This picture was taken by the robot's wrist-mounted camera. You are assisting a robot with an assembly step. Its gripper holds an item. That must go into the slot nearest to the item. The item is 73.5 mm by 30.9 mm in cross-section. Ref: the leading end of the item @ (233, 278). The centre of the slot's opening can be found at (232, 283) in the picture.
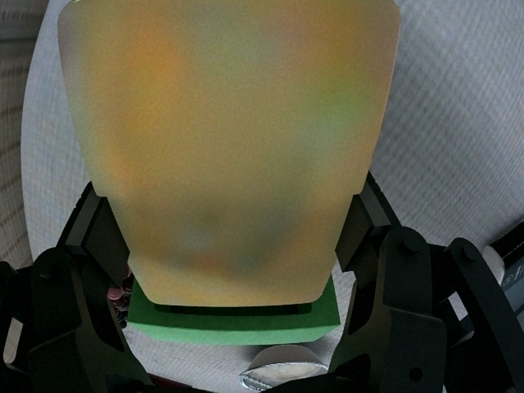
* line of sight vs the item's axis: 34°
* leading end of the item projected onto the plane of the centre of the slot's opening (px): (233, 286)
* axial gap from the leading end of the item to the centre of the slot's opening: 11 mm
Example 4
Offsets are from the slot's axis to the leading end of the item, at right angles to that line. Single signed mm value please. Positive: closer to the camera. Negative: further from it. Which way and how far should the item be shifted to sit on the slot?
-2
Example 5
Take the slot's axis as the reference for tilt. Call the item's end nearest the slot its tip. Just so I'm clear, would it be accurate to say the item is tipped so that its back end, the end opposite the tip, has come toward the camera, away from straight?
No
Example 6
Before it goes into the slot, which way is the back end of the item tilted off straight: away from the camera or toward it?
The back end is tilted 11° away from the camera.
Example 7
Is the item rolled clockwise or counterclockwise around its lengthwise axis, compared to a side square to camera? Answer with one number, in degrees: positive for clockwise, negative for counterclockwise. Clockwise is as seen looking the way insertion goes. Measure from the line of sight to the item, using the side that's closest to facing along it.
4
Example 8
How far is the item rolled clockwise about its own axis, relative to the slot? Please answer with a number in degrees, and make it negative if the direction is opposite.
-1
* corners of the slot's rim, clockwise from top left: (162, 251), (304, 253), (312, 313), (153, 311)
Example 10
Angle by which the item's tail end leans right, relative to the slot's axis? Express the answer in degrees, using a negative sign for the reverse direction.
-1
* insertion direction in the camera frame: [-0.08, 0.66, 0.75]
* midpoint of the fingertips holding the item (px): (227, 170)
